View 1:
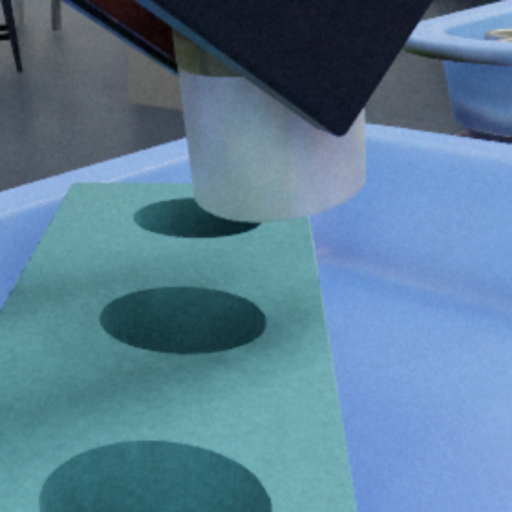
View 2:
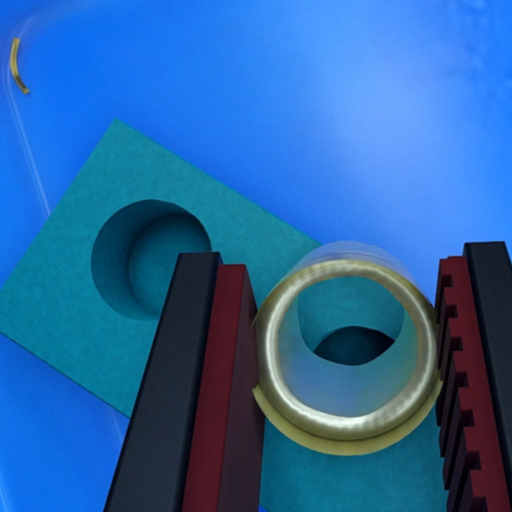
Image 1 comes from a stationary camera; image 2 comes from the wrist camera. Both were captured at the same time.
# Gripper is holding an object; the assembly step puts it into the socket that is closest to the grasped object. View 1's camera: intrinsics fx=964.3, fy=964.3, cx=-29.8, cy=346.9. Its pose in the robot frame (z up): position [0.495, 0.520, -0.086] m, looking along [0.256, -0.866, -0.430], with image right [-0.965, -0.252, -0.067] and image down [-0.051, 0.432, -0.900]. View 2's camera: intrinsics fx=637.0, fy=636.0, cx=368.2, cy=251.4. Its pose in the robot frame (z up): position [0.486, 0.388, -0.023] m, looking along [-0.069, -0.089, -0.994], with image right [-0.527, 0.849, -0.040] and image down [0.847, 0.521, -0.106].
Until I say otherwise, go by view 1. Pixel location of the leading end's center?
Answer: [278, 185]
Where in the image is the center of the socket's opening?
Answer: [182, 317]
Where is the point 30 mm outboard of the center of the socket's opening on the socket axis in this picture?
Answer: [188, 110]
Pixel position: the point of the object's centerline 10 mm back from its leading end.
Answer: [273, 117]
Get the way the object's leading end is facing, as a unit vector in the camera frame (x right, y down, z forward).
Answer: [0.23, 0.83, 0.51]
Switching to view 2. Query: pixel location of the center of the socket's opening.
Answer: [355, 389]
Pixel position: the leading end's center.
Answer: [350, 311]
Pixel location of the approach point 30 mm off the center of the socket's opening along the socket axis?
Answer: [342, 413]
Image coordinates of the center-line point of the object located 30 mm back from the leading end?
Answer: [346, 358]
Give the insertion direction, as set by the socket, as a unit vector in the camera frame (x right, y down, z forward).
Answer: [0.04, 0.11, 0.99]
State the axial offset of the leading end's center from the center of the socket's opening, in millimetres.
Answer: 17.8 mm
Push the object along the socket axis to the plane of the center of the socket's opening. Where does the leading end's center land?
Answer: [356, 312]
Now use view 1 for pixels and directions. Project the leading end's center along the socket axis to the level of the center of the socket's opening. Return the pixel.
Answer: [269, 301]
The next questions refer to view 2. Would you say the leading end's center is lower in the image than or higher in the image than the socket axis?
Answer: Higher
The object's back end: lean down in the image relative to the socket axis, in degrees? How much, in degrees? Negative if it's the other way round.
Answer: 11
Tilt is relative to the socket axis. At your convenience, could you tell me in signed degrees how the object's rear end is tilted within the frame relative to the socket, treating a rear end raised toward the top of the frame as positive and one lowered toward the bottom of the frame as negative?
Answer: -11°
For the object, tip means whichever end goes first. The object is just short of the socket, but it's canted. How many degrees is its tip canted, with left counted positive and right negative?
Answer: +3°
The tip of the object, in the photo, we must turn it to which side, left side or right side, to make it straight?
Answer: right
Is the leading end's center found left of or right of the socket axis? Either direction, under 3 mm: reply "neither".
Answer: neither
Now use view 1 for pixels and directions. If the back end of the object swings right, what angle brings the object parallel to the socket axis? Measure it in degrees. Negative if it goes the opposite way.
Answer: 8
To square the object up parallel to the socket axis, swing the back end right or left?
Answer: Right
